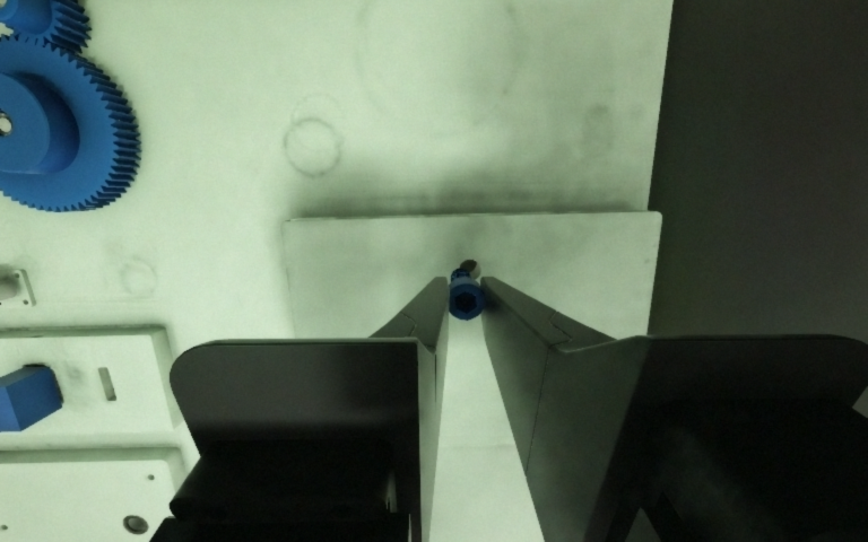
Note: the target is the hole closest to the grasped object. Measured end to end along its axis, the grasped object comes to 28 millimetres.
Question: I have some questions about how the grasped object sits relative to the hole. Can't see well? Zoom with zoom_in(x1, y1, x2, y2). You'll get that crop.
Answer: zoom_in(420, 210, 540, 330)
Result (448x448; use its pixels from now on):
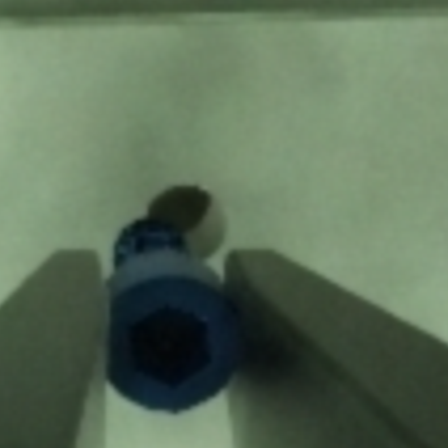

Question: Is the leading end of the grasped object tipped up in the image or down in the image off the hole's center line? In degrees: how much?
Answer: 2° up

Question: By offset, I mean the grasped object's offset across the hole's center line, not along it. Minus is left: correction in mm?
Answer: 4.2 mm

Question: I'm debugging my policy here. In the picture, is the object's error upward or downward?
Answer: Downward

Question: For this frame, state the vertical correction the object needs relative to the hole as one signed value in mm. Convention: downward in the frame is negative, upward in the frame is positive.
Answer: +2.0 mm

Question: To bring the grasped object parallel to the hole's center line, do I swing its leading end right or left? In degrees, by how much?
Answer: 1° left
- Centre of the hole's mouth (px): (185,225)
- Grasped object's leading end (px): (149,252)
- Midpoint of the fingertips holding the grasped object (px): (144,305)
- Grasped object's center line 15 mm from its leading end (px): (159,297)
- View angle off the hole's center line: 15°
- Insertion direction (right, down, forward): [0.00, -0.23, 0.97]
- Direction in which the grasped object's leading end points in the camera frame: [0.02, -0.26, 0.96]
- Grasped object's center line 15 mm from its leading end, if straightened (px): (163,292)
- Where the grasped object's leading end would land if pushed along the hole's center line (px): (146,242)
